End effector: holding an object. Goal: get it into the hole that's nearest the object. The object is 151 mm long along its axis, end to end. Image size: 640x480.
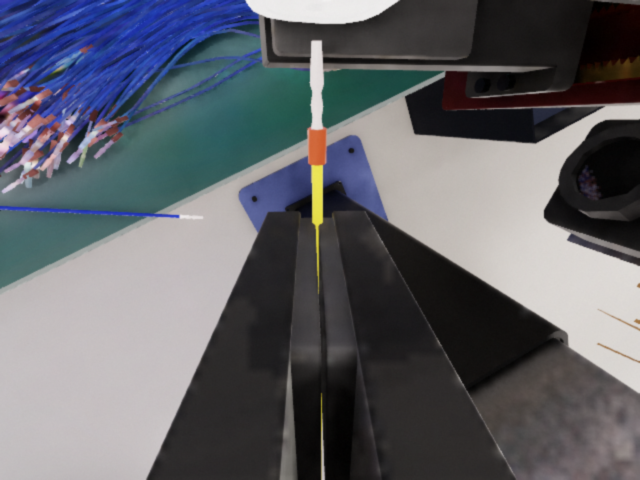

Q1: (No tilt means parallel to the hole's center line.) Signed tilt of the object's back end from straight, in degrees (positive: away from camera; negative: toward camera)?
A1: +10°
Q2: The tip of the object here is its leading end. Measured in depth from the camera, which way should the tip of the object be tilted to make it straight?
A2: Away from the camera
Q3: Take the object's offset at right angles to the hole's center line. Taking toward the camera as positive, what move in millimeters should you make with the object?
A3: 0.6 mm
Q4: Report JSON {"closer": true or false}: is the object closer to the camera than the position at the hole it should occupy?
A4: {"closer": false}
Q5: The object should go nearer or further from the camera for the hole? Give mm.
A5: Nearer, 0.6 mm.
